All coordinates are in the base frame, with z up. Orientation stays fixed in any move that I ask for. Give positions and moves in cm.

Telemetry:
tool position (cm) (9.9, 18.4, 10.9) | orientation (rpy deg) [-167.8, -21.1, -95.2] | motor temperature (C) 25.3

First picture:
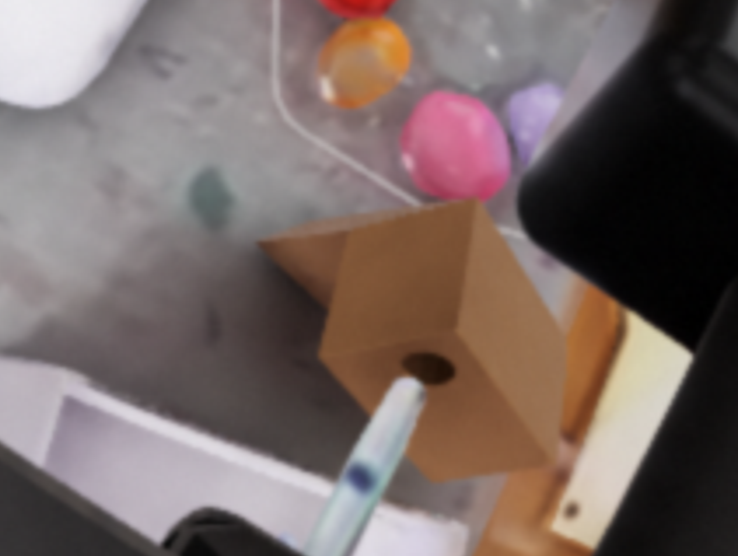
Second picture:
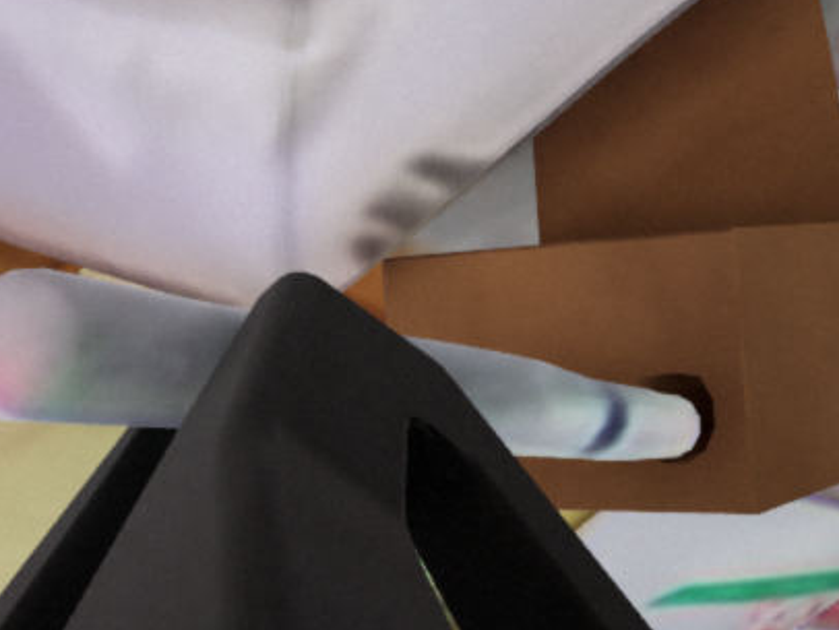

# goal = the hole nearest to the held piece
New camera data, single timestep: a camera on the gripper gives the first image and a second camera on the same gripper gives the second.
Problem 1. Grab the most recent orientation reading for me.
[-167.8, -21.1, -95.2]
